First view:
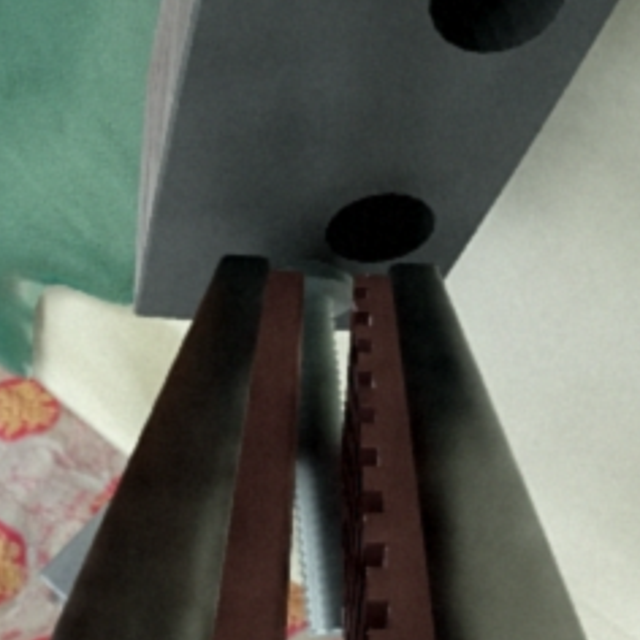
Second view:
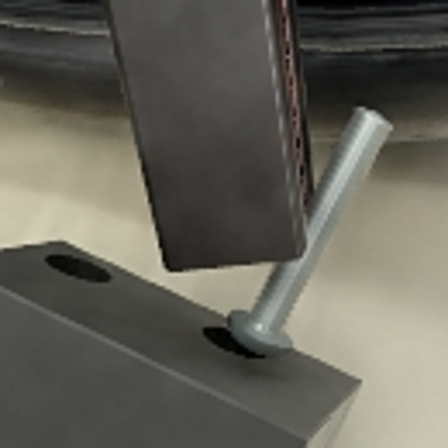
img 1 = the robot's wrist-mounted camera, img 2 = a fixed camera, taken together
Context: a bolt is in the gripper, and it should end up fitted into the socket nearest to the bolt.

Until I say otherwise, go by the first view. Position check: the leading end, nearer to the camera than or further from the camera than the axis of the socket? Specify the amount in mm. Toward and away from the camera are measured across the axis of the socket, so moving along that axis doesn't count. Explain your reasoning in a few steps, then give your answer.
The first view: leading end at (300, 273), socket at (381, 229)
The second view: leading end at (252, 346), socket at (235, 342)
Let g be the gap along the axis, d the offset away from the first view's camera, and s the offset to the right in the first view
s ≈ -9.2 mm
In the first view it looks 3.0 mm out along the axis: 0.8 g + 0.6 d + 0.04 s = 3.0
In the second view it looks 2.7 mm across the axis (right is positive): 0.99 d - 0.12 s = 2.7
Solving: g = 3.0 mm, d = 1.6 mm
Final answer: further, 1.6 mm
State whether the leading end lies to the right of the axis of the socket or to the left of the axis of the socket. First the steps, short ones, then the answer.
Leading end at (300, 273), socket at (381, 229)
Gap along the axis ≈ 3.0 mm
Pushed straight in, it lands at (298, 251)
Its miss has a component of 84.9 px to the left
Scale that way ≈ 9.25 px/mm
Offset = 84.9 / 9.25 = 9.2 mm
Final answer: left
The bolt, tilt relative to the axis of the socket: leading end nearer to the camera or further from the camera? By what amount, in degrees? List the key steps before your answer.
If it were straight, the bolt would be seen about 55° from end-on
It's seen about 62° from end-on
Its rear end leans 62 - 55 = 7° further from the camera, so its leading end points nearer to the camera
Final answer: nearer, 7 degrees
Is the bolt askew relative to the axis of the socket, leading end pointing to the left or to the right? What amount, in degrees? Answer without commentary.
right, 1 degree
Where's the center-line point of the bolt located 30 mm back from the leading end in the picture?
(329, 555)
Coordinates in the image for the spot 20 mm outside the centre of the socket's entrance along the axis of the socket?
(412, 396)
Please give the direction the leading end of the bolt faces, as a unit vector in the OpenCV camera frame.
[-0.11, -0.80, 0.59]
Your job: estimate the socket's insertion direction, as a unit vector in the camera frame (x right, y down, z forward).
[-0.11, -0.72, 0.68]
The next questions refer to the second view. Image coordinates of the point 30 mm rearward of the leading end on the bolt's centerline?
(347, 167)
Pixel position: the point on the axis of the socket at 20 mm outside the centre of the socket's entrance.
(277, 227)
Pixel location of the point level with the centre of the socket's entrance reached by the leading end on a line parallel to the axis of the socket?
(245, 364)
